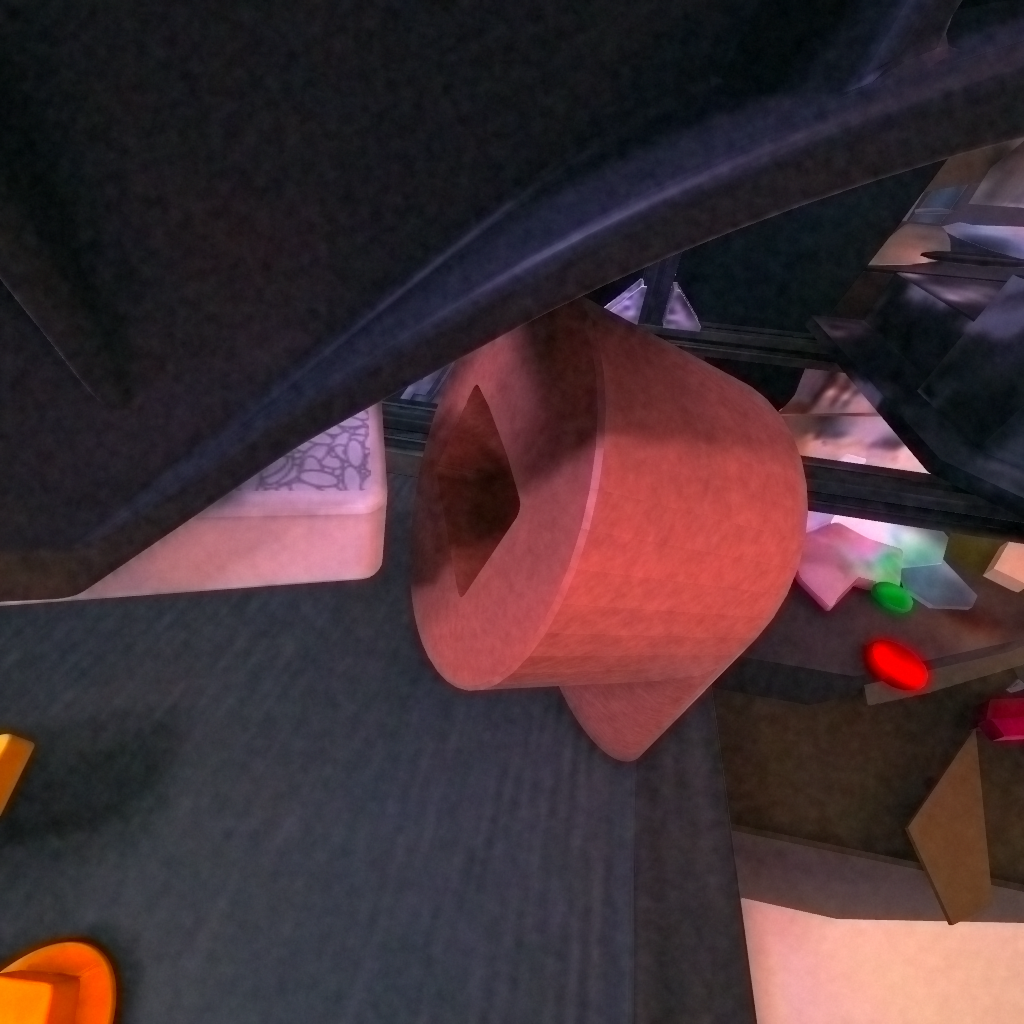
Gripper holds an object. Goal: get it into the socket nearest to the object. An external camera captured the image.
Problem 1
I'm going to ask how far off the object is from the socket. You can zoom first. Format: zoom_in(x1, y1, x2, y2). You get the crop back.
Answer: zoom_in(210, 270, 600, 660)
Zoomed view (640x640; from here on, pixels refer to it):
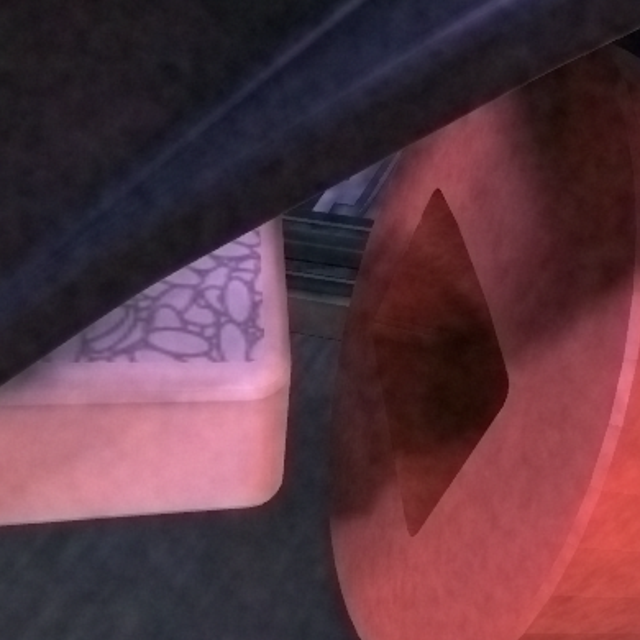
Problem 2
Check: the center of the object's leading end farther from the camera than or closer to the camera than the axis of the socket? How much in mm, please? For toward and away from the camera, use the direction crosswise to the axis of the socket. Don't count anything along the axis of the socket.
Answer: 1 mm closer
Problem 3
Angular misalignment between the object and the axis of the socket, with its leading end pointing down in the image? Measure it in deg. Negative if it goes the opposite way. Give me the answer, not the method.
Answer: -12
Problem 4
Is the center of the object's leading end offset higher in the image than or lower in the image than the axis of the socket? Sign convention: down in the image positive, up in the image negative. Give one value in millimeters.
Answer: -2
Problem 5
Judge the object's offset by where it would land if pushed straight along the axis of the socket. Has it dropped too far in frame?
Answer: No
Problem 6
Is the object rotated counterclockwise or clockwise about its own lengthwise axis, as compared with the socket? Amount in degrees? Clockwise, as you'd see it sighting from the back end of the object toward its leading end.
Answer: 12° clockwise
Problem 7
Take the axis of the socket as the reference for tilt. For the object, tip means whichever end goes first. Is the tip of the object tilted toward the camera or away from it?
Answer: toward
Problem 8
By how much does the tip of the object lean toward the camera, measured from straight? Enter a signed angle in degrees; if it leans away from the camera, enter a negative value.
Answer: 7°
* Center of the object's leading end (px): (280, 301)
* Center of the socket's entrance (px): (425, 348)
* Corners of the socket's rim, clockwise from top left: (439, 176), (517, 384), (409, 544), (370, 326)
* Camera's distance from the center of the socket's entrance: 7.8 cm
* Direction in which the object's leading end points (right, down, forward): [0.94, -0.03, 0.35]
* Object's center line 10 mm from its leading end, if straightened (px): (173, 276)
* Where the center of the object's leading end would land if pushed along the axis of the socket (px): (431, 335)
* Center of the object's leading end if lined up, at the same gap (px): (276, 316)
